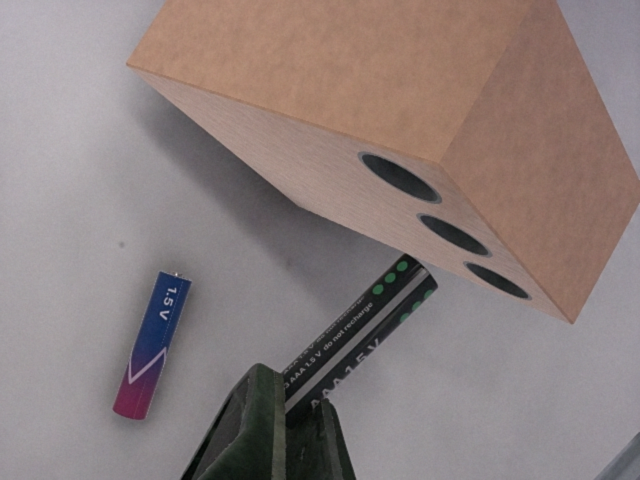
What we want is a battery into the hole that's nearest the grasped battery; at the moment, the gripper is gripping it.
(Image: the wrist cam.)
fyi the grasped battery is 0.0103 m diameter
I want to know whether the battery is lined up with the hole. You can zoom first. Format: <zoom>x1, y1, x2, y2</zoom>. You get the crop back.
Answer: <zoom>220, 150, 540, 470</zoom>
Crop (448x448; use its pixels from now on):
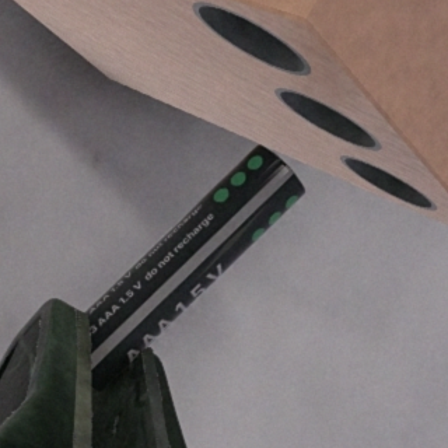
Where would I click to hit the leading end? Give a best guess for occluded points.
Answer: (284,166)
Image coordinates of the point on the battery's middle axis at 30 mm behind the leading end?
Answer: (141,304)
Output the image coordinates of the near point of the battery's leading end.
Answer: (286,161)
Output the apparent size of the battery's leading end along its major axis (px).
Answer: 68 px
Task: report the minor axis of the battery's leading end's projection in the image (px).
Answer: 11 px
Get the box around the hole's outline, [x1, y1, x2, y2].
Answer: [280, 91, 375, 147]
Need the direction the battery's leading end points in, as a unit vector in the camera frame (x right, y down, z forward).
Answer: [0.72, -0.69, 0.09]
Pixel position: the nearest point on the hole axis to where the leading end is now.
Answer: (297,171)
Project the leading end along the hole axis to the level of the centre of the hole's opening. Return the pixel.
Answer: (313,115)
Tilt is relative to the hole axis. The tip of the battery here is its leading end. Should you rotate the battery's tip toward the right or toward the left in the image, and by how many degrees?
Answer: Toward the left, 15.7°
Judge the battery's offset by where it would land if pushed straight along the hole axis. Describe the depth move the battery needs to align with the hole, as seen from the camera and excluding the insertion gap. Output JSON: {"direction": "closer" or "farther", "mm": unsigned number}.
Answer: {"direction": "closer", "mm": 1.9}
